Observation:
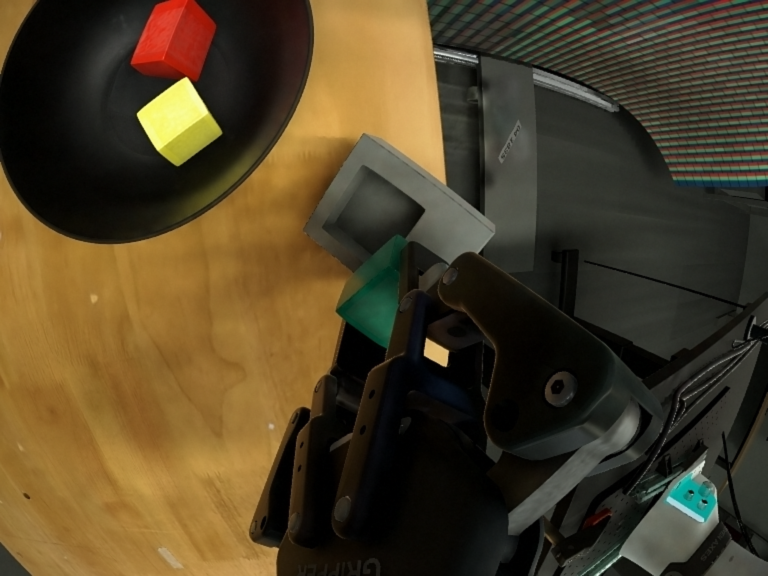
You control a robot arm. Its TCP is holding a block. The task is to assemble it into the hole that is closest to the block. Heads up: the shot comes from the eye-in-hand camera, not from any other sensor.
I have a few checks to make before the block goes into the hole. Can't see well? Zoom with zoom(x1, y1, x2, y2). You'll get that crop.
zoom(170, 60, 570, 460)
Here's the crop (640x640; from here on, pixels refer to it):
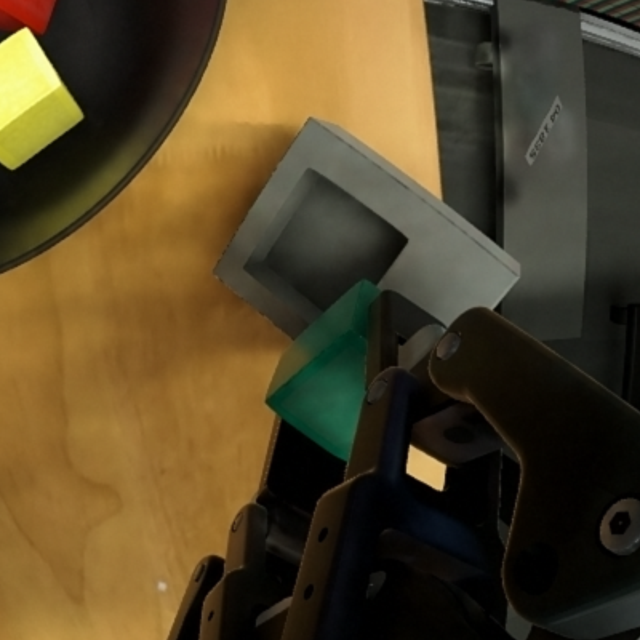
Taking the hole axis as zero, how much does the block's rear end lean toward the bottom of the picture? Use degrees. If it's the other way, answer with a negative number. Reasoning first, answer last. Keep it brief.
Leading end at [365, 351]
20 mm back along its center line: [359, 394]
If it were straight, that would be at [343, 374]
The difference has a component of 20.3 px toward the bottom of the picture
At about 3.73 px/mm, that's 20.3 / 3.73 = 5.4 mm
Its rear end leans asin(5.4 / 20) = 16° that way, so its leading end points toward the top of the picture
Answer: 16
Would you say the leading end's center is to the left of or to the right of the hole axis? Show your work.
Leading end at [365, 351], hole at [321, 254]
Gap along the axis ≈ 6.6 mm
Pushed straight in, it lands at [371, 345]
Its miss has a component of 49.7 px right
Scale that way ≈ 3.29 px/mm
Offset = 49.7 / 3.29 = 15.1 mm
Answer: right
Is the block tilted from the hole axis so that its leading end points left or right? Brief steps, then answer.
Leading end at [365, 351]
20 mm back along its center line: [359, 394]
If it were straight, that would be at [343, 374]
The difference has a component of 14.4 px right
At about 3.83 px/mm, that's 14.4 / 3.83 = 3.8 mm
Its rear end leans asin(3.8 / 20) = 11° that way, so its leading end points left
Answer: left
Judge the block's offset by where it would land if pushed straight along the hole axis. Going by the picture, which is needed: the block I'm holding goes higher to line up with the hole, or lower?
higher
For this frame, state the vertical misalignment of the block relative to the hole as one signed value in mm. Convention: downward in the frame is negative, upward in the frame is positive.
-26.1 mm
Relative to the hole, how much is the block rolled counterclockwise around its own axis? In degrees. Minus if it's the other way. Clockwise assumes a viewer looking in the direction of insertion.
-11
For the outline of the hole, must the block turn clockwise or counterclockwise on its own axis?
counterclockwise
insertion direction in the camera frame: [0.30, -0.30, 0.90]
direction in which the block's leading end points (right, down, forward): [0.11, -0.56, 0.82]
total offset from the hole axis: 30.2 mm
